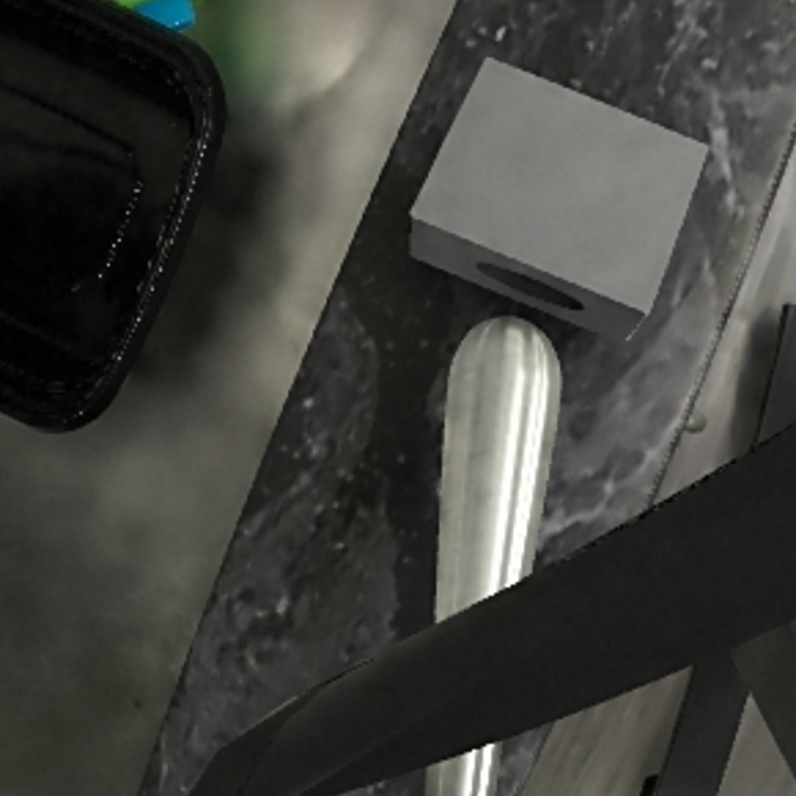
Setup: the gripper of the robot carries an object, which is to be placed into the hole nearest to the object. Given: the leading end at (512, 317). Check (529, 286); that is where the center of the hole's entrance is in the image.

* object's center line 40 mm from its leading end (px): (489, 527)
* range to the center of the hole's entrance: 19.4 cm
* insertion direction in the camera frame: [0.36, -0.85, 0.38]
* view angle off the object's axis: 65°
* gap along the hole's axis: 7.5 mm
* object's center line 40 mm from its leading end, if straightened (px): (428, 516)
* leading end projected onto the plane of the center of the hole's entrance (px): (527, 281)
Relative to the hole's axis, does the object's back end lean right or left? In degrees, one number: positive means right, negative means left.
+15
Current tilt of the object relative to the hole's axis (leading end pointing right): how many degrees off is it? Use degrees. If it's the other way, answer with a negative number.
-15
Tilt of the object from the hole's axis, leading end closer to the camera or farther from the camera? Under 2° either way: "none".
farther
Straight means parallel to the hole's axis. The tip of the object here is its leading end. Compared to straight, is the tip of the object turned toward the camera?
No
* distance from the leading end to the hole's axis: 2.3 mm
